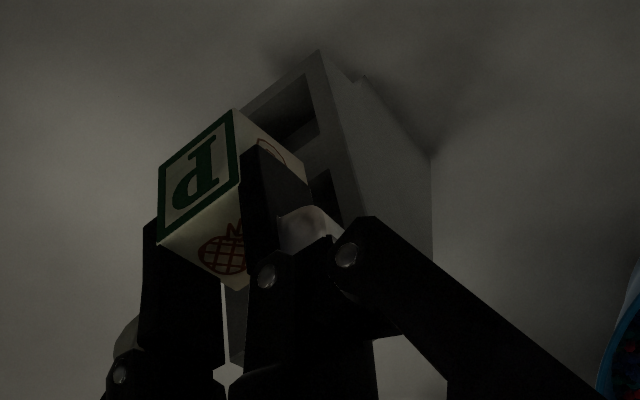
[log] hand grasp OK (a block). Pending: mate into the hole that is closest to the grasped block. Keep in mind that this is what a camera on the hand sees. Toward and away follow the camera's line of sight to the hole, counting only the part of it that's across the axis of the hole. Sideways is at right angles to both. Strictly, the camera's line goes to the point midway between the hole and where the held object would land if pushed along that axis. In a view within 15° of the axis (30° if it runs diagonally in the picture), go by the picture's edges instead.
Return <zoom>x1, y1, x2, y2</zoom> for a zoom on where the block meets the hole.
<zoom>130, 100, 420, 390</zoom>
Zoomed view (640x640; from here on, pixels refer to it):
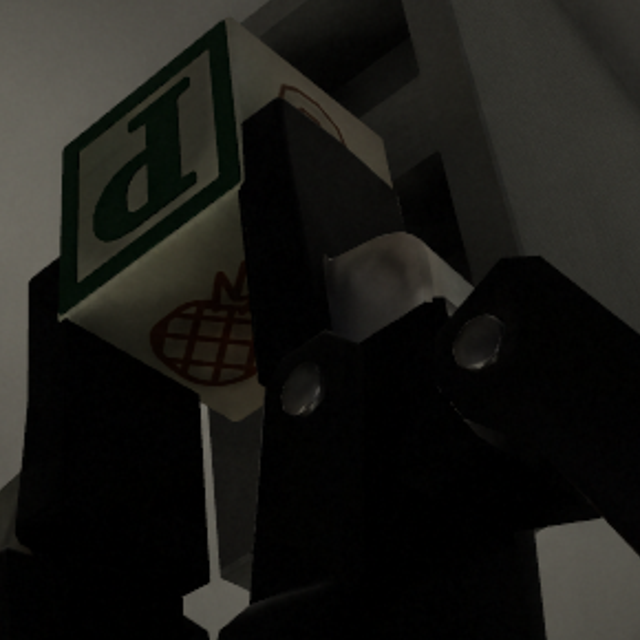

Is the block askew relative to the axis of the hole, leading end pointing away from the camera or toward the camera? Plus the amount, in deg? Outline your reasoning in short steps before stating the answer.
If it were straight, the block would be seen about 53° from end-on
It's seen about 54° from end-on
Its back end leans 54 - 53 = 1° away from the camera, so its leading end points toward the camera
Final answer: 1 deg toward

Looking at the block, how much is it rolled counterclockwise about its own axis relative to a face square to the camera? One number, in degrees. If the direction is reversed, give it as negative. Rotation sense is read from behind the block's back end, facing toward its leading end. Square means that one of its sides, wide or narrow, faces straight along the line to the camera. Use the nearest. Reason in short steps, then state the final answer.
Across its leading end, its midline runs from (230, 336) to (402, 217)
Square to the camera, that would run from (248, 375) to (379, 183)
So it's rolled about 33° clockwise
Final answer: -33

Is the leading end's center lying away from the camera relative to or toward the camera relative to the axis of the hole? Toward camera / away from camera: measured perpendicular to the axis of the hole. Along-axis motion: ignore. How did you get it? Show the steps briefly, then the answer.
Leading end at (314, 279), hole at (359, 306)
Gap along the axis ≈ 6.1 mm
Pushed straight in, it lands at (344, 300)
Its miss has a component of 15.7 px away from the camera
Scale that way ≈ 4.83 px/mm
Offset = 15.7 / 4.83 = 3.3 mm
Final answer: Away

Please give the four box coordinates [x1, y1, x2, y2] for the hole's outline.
[253, 148, 488, 474]

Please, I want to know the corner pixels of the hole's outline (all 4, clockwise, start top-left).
(253, 277), (439, 148), (488, 340), (274, 474)

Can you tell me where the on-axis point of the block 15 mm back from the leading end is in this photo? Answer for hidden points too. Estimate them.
(231, 222)

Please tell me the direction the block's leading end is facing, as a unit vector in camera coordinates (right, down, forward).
[0.62, 0.48, 0.62]

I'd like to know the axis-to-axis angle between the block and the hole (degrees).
1
